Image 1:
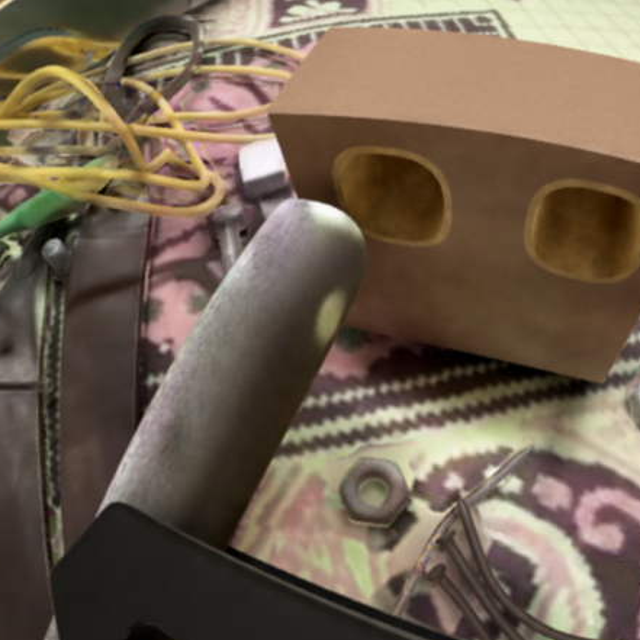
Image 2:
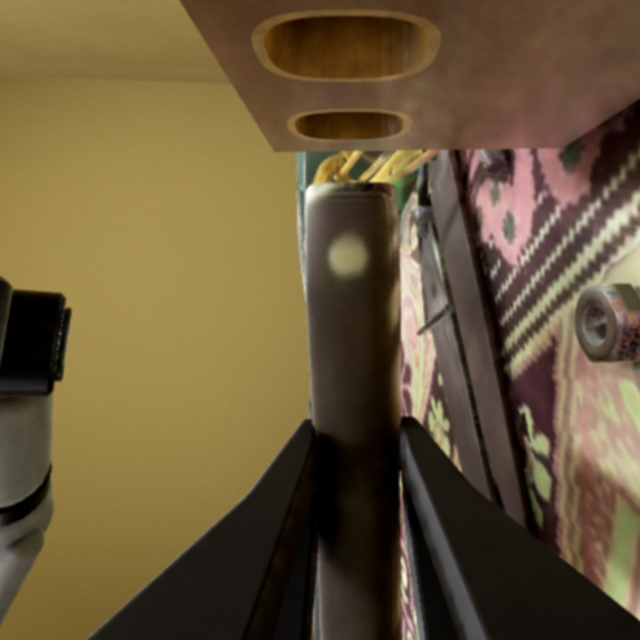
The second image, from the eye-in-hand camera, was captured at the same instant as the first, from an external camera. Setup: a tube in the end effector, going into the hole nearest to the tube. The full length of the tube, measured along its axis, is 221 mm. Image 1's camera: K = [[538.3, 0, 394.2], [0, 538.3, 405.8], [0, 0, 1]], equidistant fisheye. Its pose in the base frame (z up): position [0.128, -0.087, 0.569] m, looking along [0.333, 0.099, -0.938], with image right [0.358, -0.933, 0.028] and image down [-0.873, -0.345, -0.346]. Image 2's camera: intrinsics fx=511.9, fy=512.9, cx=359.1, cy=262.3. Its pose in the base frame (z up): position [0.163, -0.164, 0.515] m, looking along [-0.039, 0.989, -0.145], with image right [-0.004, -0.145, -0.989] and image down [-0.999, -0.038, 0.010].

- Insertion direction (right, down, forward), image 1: [0.29, -0.90, 0.34]
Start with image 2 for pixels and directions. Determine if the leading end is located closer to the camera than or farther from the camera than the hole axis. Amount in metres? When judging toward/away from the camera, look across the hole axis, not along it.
0.0081 m farther
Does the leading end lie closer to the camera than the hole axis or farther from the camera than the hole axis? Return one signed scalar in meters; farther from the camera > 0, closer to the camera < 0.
+0.0081
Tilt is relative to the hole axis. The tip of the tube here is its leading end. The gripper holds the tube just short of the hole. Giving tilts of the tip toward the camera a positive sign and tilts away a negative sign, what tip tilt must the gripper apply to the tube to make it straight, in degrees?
-6.8°
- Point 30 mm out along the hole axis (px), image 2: [352, 286]
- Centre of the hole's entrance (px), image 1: [392, 200]
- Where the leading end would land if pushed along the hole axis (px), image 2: [350, 138]
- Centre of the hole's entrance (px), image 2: [349, 126]
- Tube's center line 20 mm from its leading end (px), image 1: [265, 338]
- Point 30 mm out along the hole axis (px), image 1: [329, 357]
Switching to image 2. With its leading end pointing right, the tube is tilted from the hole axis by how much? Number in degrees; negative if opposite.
-0.5
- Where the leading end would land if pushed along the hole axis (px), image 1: [346, 194]
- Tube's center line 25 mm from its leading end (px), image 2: [353, 305]
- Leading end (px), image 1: [327, 235]
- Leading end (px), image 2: [351, 184]
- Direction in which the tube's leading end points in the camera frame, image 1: [0.40, -0.87, 0.31]
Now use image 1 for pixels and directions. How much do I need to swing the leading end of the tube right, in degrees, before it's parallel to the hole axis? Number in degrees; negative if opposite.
-6.0
